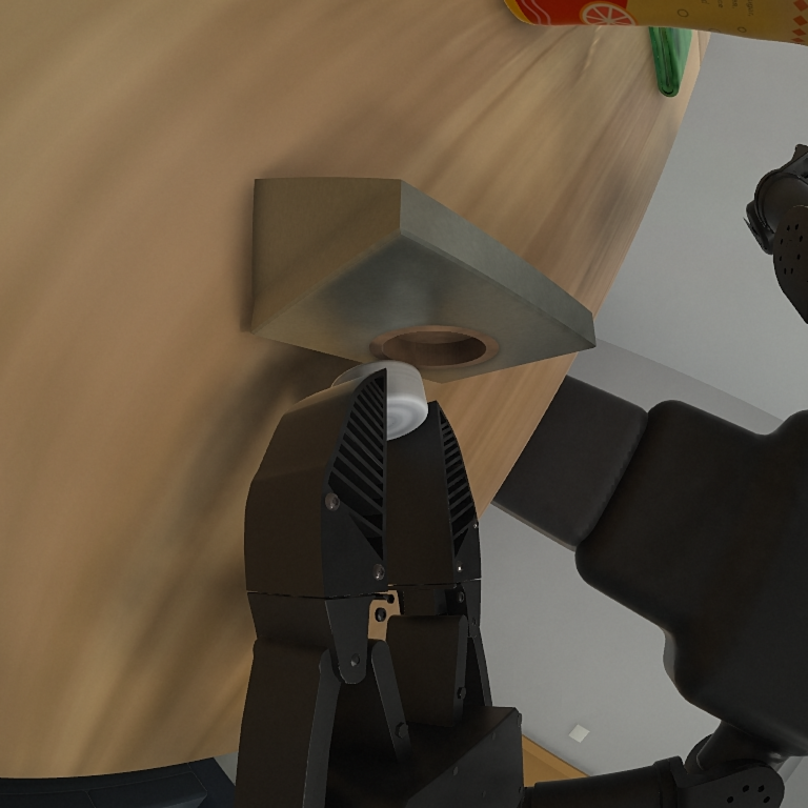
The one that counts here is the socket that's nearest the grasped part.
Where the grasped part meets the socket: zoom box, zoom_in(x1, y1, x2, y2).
zoom_in(220, 170, 550, 500)
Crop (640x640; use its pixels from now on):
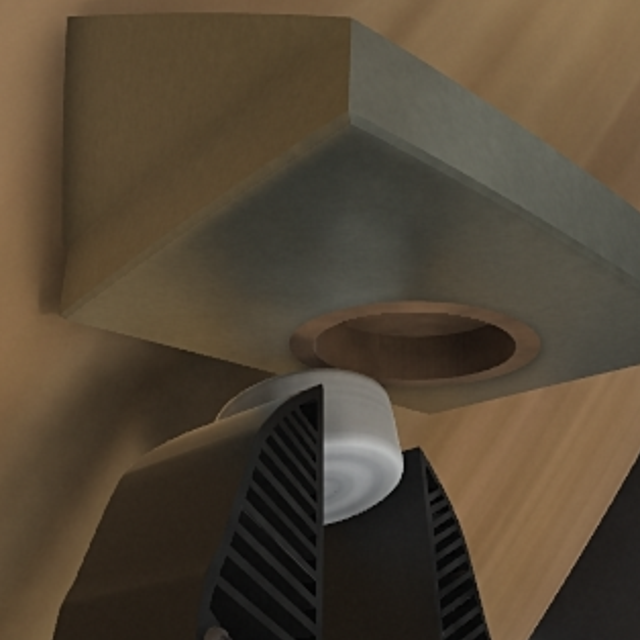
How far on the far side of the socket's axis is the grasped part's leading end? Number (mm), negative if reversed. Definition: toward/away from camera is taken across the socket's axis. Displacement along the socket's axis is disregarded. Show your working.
Leading end at (301, 422), socket at (414, 349)
Gap along the axis ≈ 8.3 mm
Pushed straight in, it lands at (303, 376)
Its miss has a component of 29.1 px away from the camera
Scale that way ≈ 1.89 px/mm
Offset = 29.1 / 1.89 = 15.4 mm
So: 15.4
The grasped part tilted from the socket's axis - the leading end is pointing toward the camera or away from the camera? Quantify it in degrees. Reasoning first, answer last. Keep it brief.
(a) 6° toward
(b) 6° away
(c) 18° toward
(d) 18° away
If it were straight, the grasped part would be seen about 76° from end-on
It's seen about 58° from end-on
Its tail end leans 76 - 58 = 18° toward the camera, so its leading end points away from the camera
So: d
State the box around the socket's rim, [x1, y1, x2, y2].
[313, 311, 515, 379]
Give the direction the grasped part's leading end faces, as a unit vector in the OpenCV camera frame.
[-0.22, -0.85, 0.48]
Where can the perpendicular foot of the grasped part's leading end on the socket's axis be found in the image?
(414, 400)
